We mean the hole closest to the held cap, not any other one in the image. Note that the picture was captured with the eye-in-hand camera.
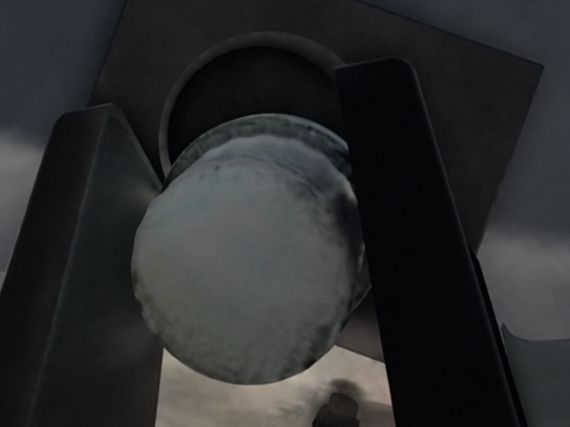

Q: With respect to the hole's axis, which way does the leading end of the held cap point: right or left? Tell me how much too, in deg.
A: 12 deg right

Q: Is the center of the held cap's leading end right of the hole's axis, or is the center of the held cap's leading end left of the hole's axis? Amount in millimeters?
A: 0.1 mm right

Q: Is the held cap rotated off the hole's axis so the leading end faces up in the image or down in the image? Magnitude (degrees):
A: 4 deg up

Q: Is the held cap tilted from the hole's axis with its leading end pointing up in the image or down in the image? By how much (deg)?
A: 4 deg up

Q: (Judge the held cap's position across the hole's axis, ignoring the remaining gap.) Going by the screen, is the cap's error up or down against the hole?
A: The error is down on the screen.

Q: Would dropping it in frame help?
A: No

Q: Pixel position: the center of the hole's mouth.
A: (267, 140)

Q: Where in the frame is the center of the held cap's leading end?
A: (272, 218)

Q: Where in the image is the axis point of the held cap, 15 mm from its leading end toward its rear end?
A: (254, 248)

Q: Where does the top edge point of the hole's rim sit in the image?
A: (267, 31)

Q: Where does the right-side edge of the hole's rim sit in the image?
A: (378, 140)

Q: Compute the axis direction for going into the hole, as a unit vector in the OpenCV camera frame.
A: [0.03, 0.01, 1.00]

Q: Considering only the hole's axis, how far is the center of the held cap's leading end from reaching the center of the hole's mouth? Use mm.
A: Hard to tell when looking along the axis: about 3 to 14 mm. A side view would settle it.

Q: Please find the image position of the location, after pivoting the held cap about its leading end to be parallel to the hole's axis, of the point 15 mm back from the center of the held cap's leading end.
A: (285, 238)

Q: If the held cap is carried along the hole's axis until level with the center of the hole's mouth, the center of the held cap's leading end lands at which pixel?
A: (269, 213)

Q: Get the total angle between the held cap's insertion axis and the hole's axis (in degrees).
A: 12
